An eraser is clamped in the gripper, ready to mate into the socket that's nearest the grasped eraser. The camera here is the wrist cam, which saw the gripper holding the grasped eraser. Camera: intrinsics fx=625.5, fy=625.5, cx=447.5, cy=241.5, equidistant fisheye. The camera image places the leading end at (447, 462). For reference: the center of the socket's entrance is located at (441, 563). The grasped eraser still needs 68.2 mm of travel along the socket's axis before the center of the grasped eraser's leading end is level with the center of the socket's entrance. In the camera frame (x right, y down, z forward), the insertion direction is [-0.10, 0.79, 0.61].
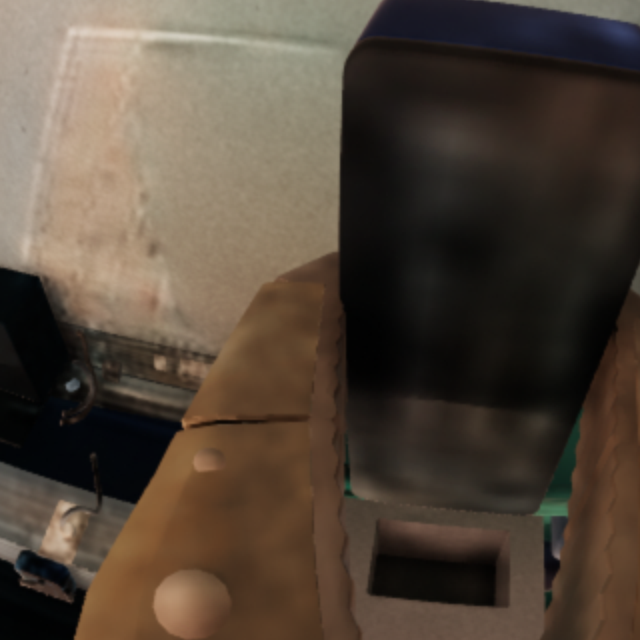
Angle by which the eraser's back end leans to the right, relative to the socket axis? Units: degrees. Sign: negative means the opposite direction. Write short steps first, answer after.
Leading end at (447, 462)
50 mm back along its center line: (469, 344)
If it were straight, that would be at (469, 343)
The difference has a component of 0.2 px to the right
At about 4.49 px/mm, that's 0.2 / 4.49 = 0.0 mm
Its back end leans asin(0.0 / 50) = 0° that way
Answer: 0
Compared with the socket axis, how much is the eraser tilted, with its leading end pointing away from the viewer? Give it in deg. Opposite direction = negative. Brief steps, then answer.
Leading end at (447, 462)
50 mm back along its center line: (469, 344)
If it were straight, that would be at (469, 343)
The difference has a component of 1.3 px toward the viewer
At about 3.24 px/mm, that's 1.3 / 3.24 = 0.4 mm
Its back end leans asin(0.4 / 50) = 0° that way
Answer: 0
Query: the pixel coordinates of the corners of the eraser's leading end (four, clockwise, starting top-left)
(371, 408), (530, 426), (532, 518), (354, 500)
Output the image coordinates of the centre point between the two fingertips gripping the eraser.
(475, 302)
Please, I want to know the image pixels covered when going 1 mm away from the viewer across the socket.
2.4
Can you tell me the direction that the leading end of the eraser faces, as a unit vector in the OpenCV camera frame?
[-0.10, 0.78, 0.61]
